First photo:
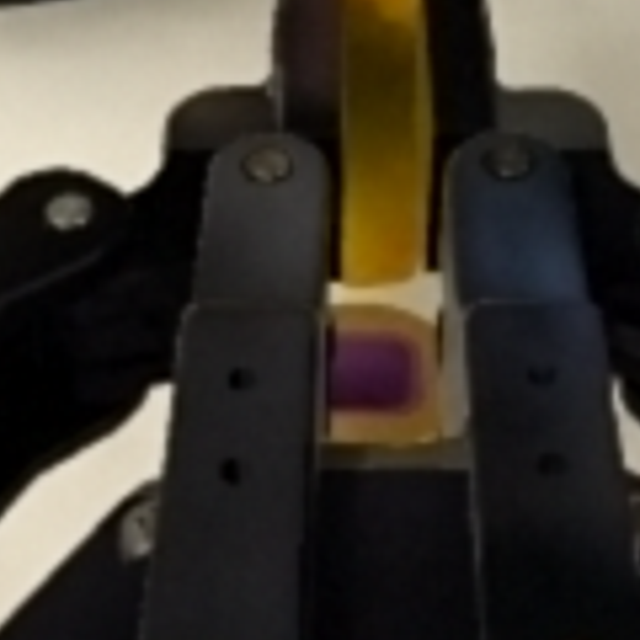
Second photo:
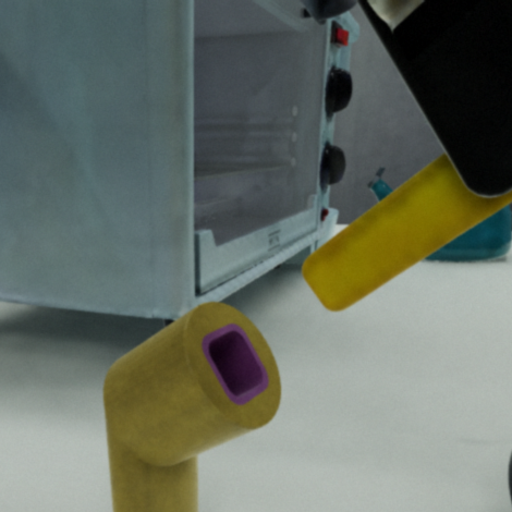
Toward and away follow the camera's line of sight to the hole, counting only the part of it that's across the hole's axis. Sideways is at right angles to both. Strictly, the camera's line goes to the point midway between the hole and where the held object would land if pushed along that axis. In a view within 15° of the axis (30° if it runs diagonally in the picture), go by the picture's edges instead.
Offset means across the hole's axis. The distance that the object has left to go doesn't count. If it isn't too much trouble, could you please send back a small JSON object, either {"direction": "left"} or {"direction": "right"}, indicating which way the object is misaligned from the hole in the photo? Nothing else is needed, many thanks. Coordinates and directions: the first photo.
{"direction": "right"}
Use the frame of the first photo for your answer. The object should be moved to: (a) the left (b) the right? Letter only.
a
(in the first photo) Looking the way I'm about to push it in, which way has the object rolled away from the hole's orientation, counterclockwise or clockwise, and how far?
Counterclockwise, 7.4°.
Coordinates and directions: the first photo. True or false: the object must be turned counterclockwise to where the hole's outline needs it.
False
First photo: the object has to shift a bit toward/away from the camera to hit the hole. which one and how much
away, 5.1 mm
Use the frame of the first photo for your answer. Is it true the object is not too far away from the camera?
Yes
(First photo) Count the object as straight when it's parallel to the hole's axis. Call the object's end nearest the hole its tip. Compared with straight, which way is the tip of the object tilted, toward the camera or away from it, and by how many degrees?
Away from the camera, 4.5°
